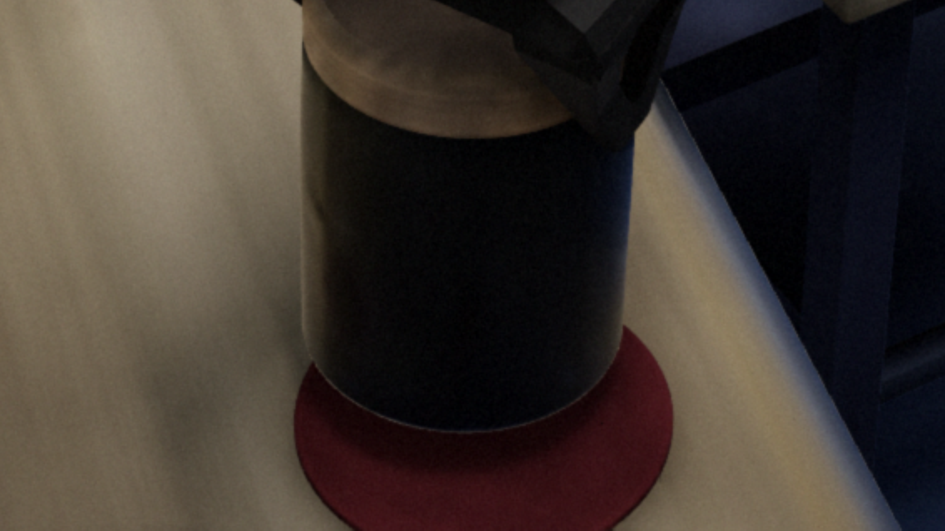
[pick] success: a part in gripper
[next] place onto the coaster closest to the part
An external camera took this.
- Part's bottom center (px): [462, 322]
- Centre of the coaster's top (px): [481, 414]
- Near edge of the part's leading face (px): [466, 435]
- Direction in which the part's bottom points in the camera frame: [-0.03, 0.76, 0.65]
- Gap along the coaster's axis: 0.0159 m
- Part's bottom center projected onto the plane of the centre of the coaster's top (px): [463, 367]
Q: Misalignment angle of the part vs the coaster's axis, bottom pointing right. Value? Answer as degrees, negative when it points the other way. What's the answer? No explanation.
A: -3
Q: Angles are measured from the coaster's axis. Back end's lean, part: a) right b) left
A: a
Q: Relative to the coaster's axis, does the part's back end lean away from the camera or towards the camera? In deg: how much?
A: 4° away
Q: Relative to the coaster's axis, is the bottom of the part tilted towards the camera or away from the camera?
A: Towards
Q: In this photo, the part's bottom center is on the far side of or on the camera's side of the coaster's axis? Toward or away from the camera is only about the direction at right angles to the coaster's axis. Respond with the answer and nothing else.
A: Far side
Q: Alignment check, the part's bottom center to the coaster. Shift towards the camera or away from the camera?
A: Towards
